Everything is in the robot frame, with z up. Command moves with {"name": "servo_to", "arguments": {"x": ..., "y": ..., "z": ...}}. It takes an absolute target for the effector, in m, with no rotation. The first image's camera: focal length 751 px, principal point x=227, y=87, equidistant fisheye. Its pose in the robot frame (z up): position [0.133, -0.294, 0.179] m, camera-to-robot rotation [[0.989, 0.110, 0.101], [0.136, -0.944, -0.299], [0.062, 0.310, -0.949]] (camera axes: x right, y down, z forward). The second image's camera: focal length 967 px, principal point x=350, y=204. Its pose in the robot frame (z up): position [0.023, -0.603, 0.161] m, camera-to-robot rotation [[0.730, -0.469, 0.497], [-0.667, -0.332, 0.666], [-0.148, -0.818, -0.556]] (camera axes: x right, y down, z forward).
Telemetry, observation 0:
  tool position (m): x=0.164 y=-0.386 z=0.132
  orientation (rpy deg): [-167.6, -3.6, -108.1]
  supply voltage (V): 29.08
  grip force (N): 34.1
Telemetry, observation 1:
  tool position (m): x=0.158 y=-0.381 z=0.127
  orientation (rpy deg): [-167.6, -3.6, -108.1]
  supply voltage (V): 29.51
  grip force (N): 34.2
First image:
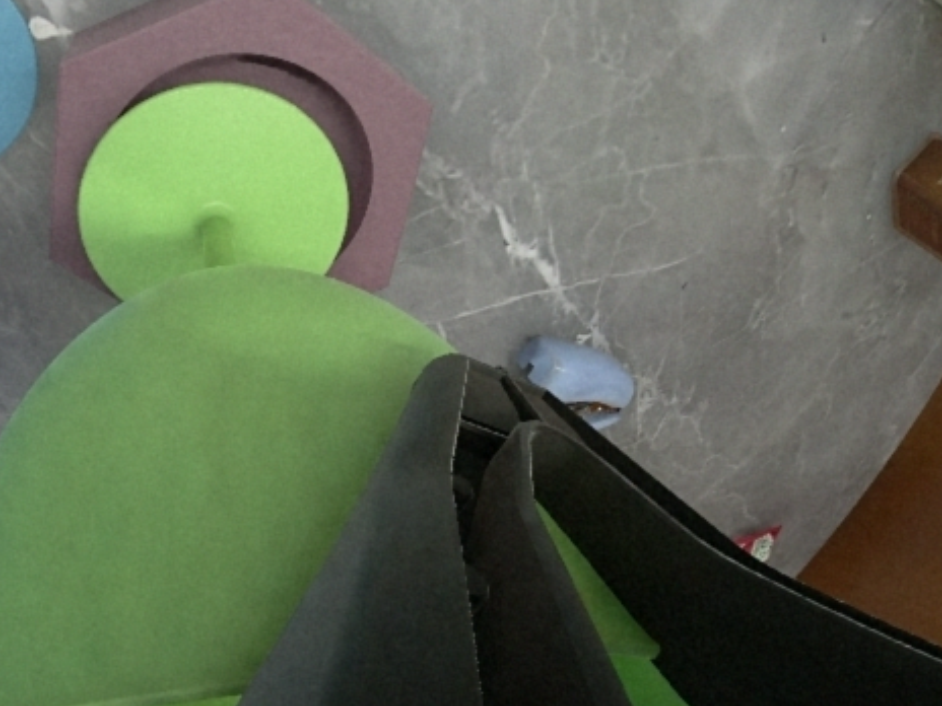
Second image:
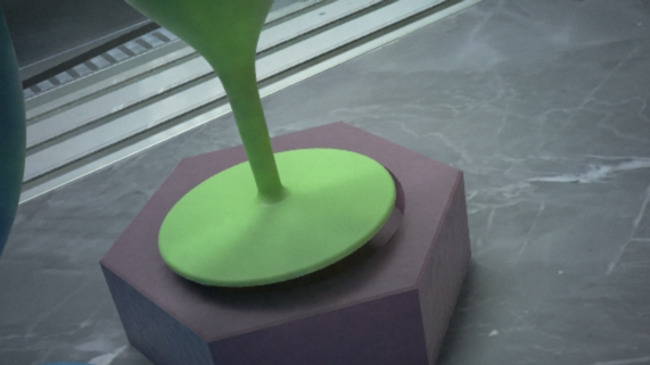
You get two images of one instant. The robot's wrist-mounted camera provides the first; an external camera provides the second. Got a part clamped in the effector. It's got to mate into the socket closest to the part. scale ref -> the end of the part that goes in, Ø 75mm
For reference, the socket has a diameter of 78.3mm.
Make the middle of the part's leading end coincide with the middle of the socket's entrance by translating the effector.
{"name": "servo_to", "arguments": {"x": 0.164, "y": -0.375, "z": 0.121}}
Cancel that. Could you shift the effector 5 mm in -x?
{"name": "servo_to", "arguments": {"x": 0.153, "y": -0.381, "z": 0.127}}
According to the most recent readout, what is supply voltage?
29.51 V
